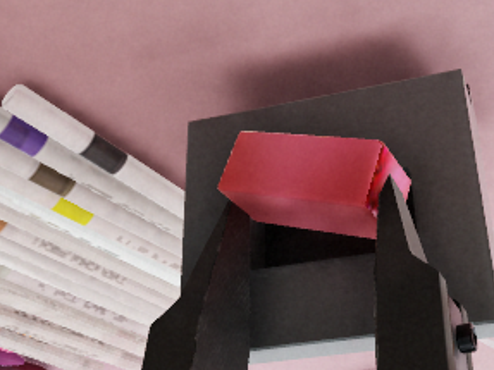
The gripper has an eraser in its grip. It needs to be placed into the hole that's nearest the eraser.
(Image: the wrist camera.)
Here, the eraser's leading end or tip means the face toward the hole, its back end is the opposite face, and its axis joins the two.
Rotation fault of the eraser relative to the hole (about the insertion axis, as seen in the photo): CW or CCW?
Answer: CW
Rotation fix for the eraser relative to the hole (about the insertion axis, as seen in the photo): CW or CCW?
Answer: CCW
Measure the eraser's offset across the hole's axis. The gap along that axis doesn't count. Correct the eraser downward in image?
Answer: Yes
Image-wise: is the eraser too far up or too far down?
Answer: Too far up
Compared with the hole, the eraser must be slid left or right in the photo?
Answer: Left
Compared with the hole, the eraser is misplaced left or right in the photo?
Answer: Right
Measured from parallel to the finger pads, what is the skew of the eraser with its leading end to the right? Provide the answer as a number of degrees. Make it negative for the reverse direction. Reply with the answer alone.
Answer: 0.5
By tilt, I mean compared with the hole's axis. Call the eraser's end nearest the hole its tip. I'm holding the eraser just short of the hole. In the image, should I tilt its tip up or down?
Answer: Up
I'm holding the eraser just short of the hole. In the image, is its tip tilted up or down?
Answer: Down
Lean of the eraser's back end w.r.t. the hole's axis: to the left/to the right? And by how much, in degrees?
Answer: Left, 7.1 degrees
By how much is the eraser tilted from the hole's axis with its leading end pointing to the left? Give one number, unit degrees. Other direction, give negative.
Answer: -7.1
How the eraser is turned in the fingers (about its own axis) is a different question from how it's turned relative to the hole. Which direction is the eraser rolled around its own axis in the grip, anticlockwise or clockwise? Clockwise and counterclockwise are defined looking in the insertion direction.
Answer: Clockwise
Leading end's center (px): (331, 202)
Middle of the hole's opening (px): (328, 218)
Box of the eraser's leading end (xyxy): [254, 167, 413, 243]
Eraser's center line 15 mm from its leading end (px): (304, 175)
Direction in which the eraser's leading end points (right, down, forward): [0.37, 0.50, 0.78]
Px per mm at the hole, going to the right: 3.7
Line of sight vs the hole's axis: 24.2 degrees
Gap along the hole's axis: 6.7 mm
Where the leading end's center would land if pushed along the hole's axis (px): (339, 210)
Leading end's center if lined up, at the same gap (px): (319, 211)
